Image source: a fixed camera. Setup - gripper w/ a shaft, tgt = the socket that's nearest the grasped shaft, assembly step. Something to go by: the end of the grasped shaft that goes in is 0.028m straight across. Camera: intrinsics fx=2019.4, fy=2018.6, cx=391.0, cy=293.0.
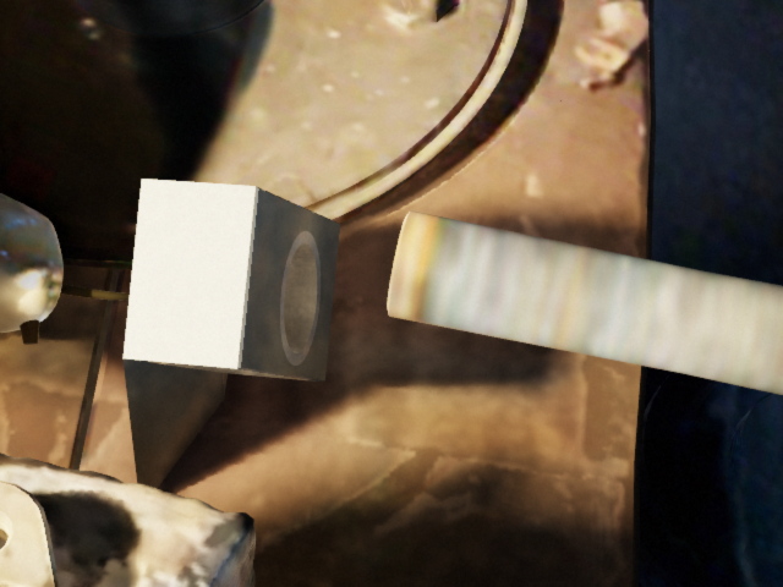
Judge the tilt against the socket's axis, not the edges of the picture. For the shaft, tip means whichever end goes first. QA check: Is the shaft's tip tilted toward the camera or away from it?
The tip is tilted 10° toward the camera.

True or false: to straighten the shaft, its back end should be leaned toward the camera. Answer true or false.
true

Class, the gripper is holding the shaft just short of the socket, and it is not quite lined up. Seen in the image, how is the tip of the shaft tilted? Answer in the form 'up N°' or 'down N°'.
up 7°

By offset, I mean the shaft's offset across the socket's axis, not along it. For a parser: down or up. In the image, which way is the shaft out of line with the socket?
up

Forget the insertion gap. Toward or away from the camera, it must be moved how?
Toward the camera

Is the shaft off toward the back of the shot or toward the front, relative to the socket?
Toward the back

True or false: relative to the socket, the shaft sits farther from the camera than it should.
True
